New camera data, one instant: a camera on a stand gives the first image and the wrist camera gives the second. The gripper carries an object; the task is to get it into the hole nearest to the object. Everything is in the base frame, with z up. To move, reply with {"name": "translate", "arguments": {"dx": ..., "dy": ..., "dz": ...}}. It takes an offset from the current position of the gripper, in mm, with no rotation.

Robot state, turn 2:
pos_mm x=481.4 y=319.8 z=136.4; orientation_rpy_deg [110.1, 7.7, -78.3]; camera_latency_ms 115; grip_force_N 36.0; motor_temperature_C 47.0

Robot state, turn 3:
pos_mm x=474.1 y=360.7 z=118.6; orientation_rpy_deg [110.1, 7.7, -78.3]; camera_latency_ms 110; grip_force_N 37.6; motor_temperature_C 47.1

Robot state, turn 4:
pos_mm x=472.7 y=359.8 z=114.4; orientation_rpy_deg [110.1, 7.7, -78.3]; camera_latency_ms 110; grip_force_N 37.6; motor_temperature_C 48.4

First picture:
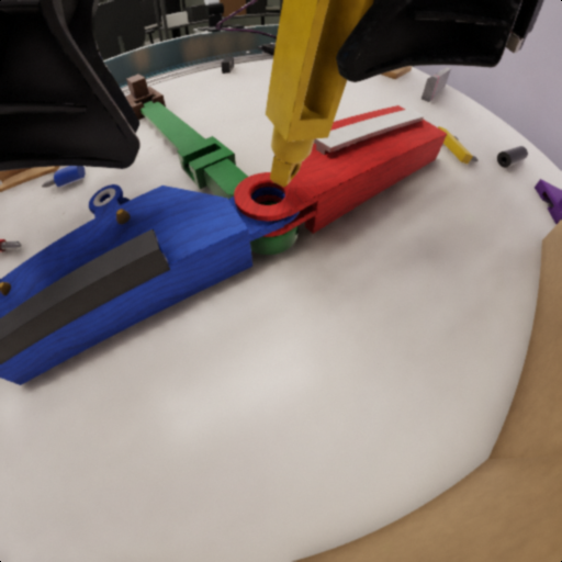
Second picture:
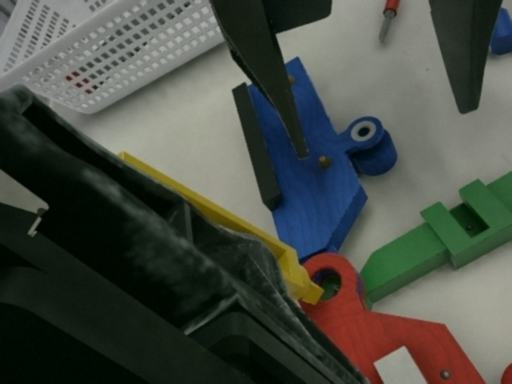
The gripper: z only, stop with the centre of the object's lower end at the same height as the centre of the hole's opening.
{"name": "translate", "arguments": {"dx": 0.0, "dy": 0.0, "dz": -10.3}}
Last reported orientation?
[110.1, 7.7, -78.3]
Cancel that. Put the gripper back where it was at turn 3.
{"name": "translate", "arguments": {"dx": 1.4, "dy": 0.9, "dz": 4.2}}
